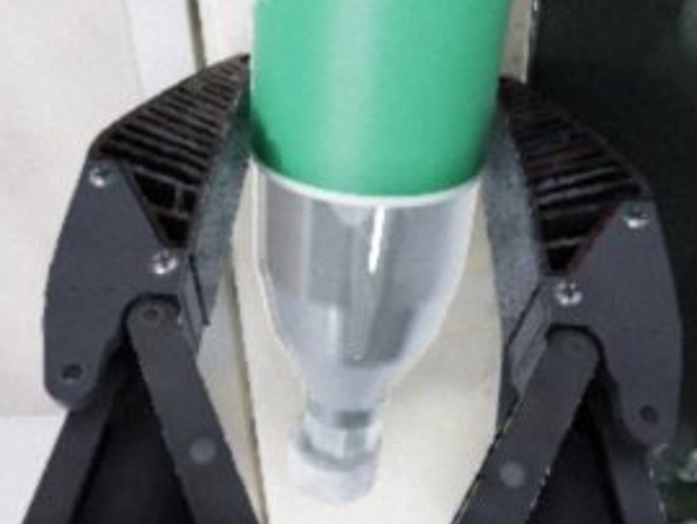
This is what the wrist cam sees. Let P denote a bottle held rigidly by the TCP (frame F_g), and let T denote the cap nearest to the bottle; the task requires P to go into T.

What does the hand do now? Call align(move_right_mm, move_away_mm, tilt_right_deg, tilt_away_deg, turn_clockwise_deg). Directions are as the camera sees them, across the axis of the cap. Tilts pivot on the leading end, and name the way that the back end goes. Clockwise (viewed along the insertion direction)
align(-1.9, -0.2, 0, 0, 0)

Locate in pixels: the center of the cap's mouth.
[336, 435]

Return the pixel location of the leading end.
[342, 428]

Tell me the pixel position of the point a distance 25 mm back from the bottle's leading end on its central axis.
[348, 366]

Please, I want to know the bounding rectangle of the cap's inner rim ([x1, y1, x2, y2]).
[296, 406, 375, 467]

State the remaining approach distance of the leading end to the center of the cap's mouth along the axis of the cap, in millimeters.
2.8 mm

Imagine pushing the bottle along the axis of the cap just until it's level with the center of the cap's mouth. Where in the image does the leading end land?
[342, 435]

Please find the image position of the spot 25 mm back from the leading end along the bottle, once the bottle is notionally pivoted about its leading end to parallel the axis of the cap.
[348, 366]
